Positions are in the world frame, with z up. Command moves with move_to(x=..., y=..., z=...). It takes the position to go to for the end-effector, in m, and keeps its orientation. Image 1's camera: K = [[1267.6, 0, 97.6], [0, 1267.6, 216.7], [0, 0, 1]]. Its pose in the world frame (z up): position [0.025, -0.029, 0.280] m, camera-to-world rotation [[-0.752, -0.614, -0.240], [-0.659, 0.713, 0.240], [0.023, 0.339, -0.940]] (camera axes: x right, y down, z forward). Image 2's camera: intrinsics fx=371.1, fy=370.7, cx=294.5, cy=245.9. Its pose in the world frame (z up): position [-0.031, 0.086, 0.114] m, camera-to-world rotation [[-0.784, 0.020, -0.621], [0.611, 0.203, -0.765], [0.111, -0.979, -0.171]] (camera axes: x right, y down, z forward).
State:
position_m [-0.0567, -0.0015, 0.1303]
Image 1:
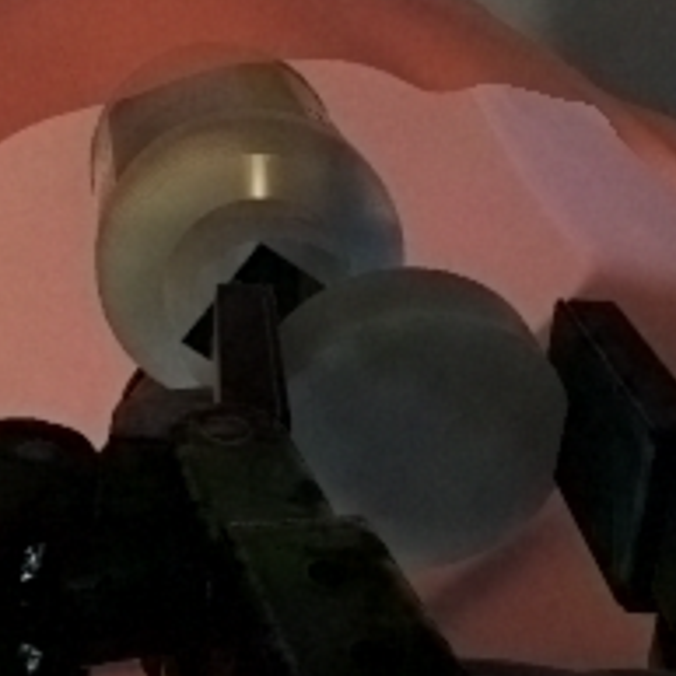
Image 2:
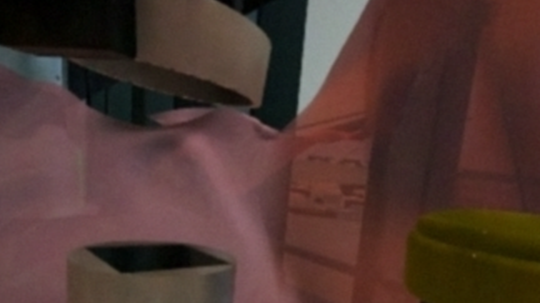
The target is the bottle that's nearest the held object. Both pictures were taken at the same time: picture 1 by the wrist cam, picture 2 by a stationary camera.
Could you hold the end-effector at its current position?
move_to(x=-0.0567, y=-0.0015, z=0.1303)
